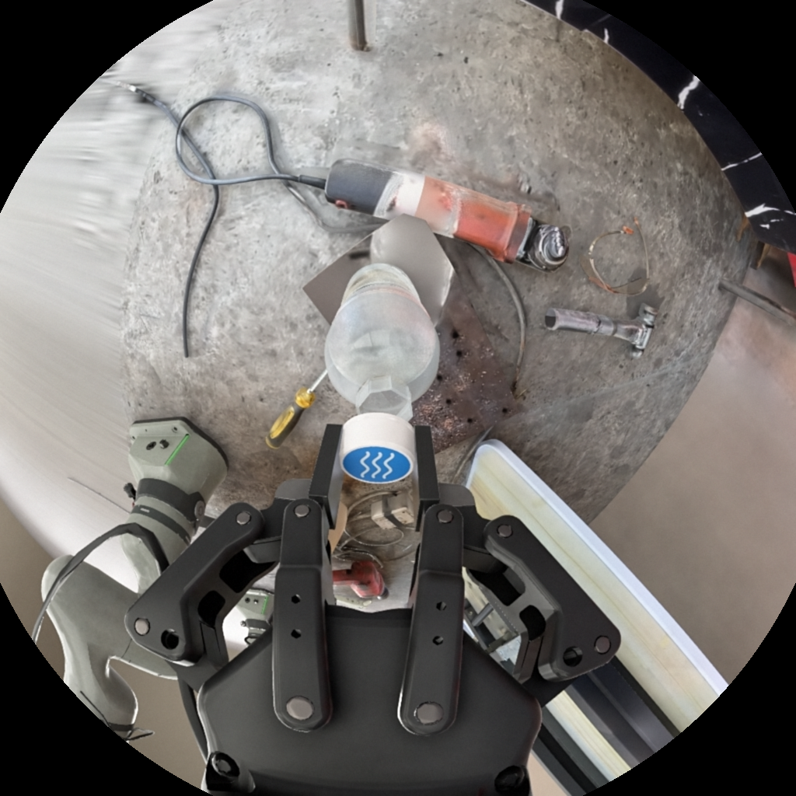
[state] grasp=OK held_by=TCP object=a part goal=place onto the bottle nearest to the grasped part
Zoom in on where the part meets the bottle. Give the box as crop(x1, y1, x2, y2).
crop(290, 370, 410, 490)
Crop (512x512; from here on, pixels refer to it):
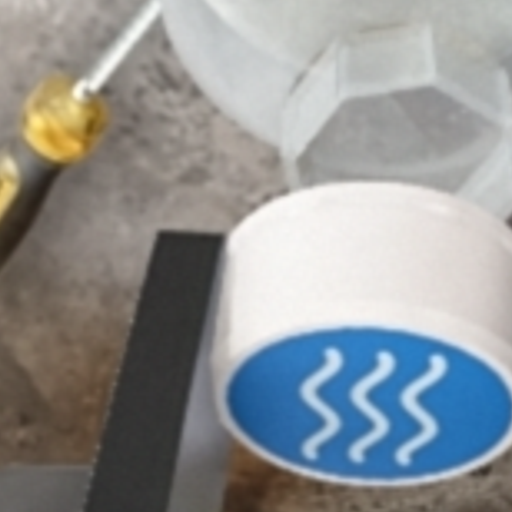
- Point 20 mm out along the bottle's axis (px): (412, 305)

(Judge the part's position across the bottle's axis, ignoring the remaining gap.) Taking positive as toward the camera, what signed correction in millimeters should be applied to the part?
+4.1 mm

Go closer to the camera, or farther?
Closer.
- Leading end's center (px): (378, 290)
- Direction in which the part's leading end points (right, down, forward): [0.01, -0.70, 0.71]
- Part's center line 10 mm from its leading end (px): (373, 374)

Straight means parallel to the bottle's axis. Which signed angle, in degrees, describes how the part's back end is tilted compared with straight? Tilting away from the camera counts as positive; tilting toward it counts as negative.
+11°

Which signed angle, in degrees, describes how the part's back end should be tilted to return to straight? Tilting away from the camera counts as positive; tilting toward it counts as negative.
-11°
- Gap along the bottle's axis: 13.0 mm

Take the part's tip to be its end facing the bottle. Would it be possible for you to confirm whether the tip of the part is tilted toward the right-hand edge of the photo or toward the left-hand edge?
It is tilted toward the right-hand edge.

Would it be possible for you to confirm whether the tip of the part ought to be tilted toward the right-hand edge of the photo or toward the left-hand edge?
It ought to be tilted toward the left-hand edge.
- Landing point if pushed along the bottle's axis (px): (376, 210)
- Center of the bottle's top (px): (404, 177)
